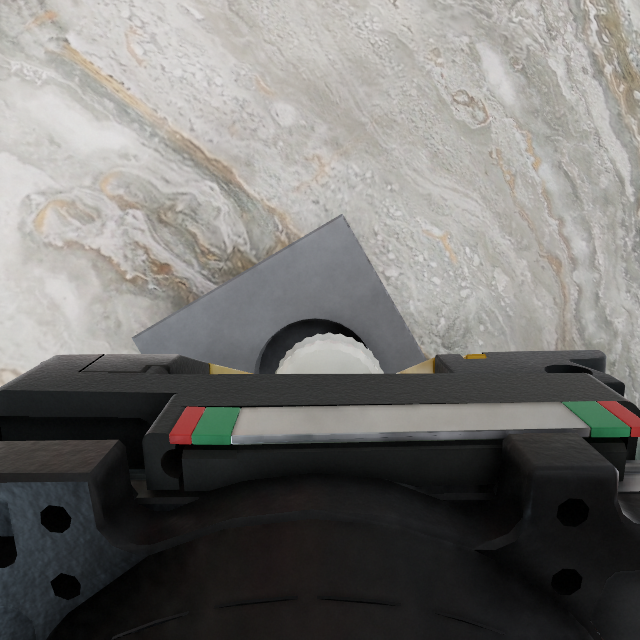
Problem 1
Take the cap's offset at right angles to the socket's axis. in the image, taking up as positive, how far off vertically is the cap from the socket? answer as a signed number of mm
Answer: -2 mm
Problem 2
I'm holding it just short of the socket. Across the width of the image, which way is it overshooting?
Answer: To the right.
